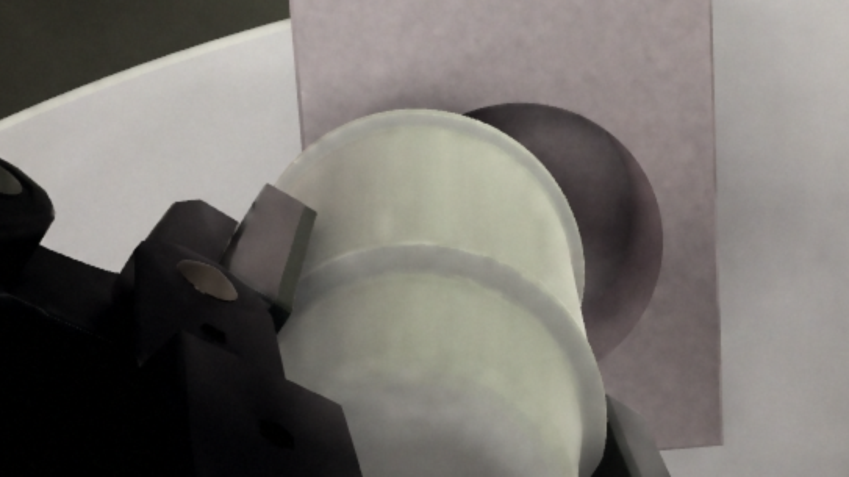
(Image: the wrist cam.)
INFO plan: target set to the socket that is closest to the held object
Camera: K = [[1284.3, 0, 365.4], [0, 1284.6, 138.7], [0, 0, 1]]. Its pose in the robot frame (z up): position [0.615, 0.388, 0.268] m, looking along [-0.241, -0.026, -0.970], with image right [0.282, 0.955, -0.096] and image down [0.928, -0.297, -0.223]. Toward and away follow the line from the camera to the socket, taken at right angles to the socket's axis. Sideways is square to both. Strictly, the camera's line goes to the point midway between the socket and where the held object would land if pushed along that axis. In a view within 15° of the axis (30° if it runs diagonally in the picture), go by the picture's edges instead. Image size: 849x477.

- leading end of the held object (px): (415, 271)
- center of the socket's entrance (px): (516, 248)
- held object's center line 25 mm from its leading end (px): (415, 334)
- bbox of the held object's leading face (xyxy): [250, 108, 581, 425]
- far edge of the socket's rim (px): (569, 377)
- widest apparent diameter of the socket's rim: 295 px
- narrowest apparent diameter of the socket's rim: 282 px
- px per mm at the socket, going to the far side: 5.9
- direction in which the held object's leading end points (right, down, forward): [0.04, -0.21, 0.98]
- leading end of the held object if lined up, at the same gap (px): (545, 299)
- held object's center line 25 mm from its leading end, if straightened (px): (429, 328)
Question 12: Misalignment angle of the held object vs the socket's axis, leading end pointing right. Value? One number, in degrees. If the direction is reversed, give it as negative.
4
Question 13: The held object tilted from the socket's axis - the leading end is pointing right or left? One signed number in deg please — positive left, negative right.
-4
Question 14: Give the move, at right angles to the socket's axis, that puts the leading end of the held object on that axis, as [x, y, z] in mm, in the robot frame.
[8.8, 16.3, -4.0]
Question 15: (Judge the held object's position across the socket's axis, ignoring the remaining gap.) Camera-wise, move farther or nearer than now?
Farther
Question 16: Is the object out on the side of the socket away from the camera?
No
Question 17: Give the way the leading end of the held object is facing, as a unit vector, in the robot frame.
[-0.42, 0.07, -0.91]
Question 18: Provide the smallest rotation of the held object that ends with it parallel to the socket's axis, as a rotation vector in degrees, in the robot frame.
[-4, 0, 2]
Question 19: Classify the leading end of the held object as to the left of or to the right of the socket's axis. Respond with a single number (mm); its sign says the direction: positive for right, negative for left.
-15.4
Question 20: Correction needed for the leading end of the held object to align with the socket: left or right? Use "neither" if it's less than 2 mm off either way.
right
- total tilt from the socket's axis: 4°
